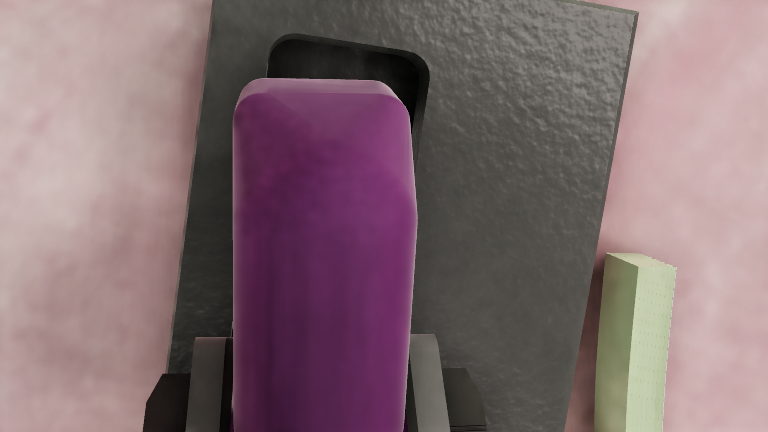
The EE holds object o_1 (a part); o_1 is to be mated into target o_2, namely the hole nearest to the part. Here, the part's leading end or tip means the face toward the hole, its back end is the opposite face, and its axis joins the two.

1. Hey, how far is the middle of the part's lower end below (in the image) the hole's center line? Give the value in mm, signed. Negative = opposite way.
5.6
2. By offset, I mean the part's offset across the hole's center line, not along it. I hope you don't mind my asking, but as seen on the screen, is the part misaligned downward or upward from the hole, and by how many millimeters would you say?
Downward, 5.6 mm
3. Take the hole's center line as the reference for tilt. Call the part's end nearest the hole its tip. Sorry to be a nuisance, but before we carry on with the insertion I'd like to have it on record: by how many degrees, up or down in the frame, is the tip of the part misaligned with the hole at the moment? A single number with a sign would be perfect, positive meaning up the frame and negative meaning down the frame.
+10°
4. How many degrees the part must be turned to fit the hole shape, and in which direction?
7° clockwise
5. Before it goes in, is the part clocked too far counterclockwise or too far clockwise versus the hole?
counterclockwise
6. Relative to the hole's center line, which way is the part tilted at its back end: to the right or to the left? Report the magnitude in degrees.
left, 1°
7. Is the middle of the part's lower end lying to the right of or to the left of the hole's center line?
left
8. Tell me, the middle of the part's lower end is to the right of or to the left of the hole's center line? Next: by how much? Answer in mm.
left, 2.9 mm
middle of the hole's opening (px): (328,217)
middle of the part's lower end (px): (315,252)
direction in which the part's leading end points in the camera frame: [-0.11, -0.30, 0.95]
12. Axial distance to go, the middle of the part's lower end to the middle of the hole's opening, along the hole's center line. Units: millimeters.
Can't tell exactly when looking along the axis: probably 0 to 11 mm. A look from the side would help.
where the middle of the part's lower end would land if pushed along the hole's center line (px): (313,246)
